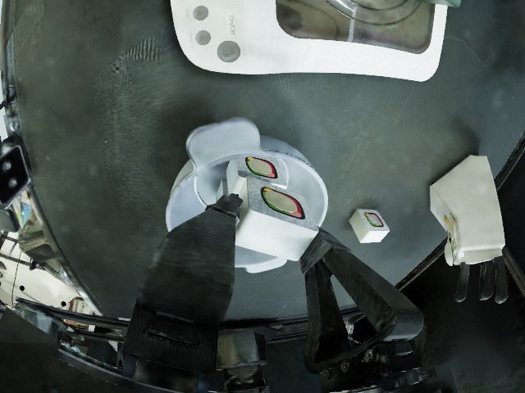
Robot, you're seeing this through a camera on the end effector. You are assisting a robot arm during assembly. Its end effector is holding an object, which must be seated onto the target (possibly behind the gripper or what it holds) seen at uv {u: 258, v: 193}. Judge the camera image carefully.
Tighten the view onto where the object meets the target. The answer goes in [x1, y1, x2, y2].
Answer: [220, 140, 380, 300]
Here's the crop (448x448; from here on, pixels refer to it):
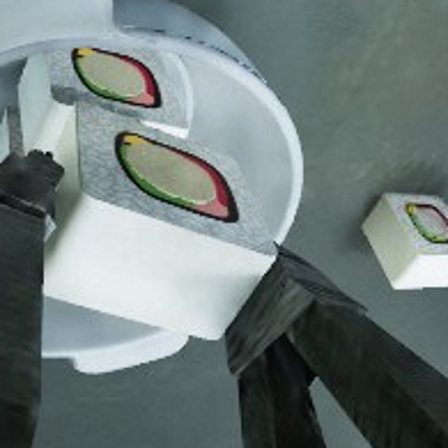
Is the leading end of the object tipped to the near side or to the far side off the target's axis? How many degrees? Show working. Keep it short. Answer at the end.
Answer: Leading end at [113, 169]
50 mm back along its center line: [135, 307]
If it were straight, that would be at [159, 345]
The difference has a component of 35.2 px to the near side
At about 2.75 px/mm, that's 35.2 / 2.75 = 12.8 mm
Its rear end leans asin(12.8 / 50) = 15° that way, so its leading end points to the far side
Final answer: far side, 15 degrees
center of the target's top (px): [108, 149]
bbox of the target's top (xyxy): [27, 102, 189, 189]
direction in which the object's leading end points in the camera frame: [-0.09, -0.48, 0.87]
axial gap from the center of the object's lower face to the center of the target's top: 7.2 mm
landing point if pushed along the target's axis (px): [108, 149]
